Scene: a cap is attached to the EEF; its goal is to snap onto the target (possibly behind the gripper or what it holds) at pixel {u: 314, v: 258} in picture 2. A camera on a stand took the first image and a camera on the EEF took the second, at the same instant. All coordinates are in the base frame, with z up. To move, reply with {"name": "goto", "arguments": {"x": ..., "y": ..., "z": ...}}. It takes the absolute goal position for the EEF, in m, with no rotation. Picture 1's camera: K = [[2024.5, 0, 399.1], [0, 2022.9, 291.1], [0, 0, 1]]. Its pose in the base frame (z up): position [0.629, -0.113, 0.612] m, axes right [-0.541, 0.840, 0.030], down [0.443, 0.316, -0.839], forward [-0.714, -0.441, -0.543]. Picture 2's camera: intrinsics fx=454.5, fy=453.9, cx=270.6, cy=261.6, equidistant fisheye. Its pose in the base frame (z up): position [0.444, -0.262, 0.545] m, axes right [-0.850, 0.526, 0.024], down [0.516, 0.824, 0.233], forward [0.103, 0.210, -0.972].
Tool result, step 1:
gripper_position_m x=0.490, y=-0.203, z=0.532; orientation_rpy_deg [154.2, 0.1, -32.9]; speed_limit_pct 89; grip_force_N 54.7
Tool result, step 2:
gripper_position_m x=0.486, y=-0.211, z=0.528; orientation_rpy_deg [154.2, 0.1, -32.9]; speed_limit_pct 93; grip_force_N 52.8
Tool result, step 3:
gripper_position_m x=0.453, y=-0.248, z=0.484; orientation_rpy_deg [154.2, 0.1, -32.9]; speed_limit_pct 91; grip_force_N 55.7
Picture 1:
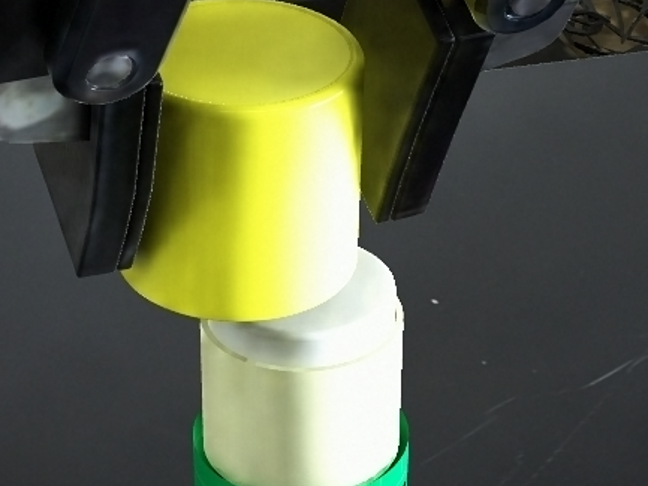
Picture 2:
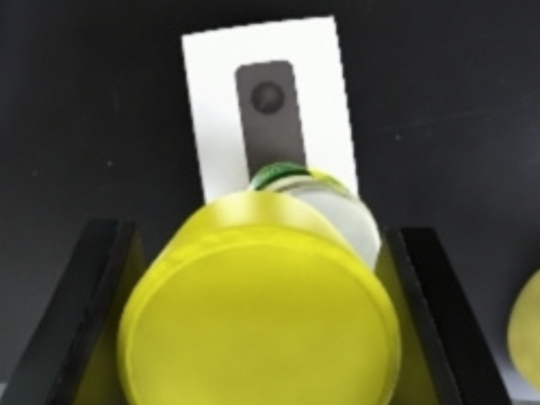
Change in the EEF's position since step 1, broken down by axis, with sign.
x=-0.037, y=-0.045, z=-0.048
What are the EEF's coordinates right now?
x=0.453, y=-0.248, z=0.484
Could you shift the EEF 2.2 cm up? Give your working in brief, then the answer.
Now at x=0.453, y=-0.248, z=0.484
Move by x=0.000, y=0.000, z=0.022
x: 0.453 + 0.000 = 0.453
y: -0.248 + 0.000 = -0.248
z: 0.484 + 0.022 = 0.506
=> {"name": "goto", "arguments": {"x": 0.453, "y": -0.248, "z": 0.506}}
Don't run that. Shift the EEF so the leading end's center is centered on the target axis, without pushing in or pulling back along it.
{"name": "goto", "arguments": {"x": 0.443, "y": -0.245, "z": 0.484}}
